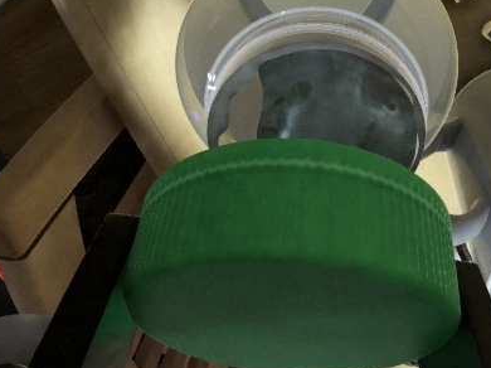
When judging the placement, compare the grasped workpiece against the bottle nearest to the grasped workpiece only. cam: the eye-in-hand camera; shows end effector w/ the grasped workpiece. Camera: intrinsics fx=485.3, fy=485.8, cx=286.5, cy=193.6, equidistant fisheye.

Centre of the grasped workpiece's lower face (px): [295, 241]
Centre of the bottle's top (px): [316, 143]
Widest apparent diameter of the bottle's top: 220 px
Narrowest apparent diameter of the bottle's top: 182 px
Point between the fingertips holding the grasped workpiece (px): [291, 261]
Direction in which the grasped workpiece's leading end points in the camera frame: [0.07, -0.81, 0.58]
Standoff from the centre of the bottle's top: 2.3 cm
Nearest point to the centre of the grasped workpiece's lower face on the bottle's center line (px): [315, 215]
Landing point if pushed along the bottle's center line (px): [299, 167]

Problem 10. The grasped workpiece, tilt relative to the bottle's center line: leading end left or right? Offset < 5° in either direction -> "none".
none

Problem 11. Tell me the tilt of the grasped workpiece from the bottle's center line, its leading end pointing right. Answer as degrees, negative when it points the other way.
1

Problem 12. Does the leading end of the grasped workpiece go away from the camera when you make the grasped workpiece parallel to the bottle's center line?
Yes

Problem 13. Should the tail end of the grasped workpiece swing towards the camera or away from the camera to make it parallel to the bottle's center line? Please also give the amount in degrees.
Towards, 14°

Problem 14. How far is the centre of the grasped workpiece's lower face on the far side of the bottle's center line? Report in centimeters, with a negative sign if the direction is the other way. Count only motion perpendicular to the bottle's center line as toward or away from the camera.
0.7

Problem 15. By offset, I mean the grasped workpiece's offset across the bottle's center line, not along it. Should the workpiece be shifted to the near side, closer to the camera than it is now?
Yes
